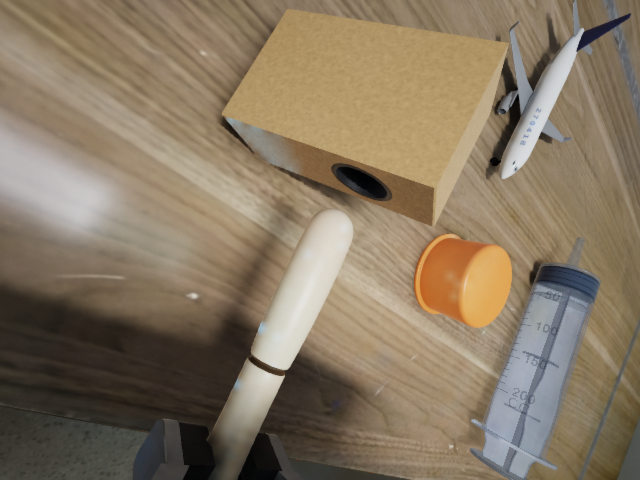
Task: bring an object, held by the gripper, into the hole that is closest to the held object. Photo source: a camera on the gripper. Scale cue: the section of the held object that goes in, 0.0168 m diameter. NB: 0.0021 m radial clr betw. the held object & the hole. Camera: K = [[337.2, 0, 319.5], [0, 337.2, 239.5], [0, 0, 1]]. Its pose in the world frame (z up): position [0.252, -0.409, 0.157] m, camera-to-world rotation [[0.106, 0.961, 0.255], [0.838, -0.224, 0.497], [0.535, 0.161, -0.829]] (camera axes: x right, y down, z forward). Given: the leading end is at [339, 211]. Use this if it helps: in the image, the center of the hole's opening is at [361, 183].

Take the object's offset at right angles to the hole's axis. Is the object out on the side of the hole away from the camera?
No
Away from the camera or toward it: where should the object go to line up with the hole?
Away from it
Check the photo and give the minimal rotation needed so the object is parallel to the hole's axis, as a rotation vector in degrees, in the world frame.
[1, 1, -3]
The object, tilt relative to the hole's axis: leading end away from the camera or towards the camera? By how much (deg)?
0.1 degrees towards
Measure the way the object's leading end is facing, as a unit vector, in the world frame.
[-0.78, 0.63, -0.03]
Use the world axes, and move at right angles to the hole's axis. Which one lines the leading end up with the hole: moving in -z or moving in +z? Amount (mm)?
3.4 mm -z
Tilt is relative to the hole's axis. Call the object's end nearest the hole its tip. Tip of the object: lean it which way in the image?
Right
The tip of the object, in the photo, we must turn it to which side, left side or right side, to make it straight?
right
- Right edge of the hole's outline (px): [386, 196]
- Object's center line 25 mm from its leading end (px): [308, 276]
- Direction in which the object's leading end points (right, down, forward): [0.43, -0.89, 0.14]
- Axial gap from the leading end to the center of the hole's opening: 14.5 mm
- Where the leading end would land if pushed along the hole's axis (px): [359, 176]
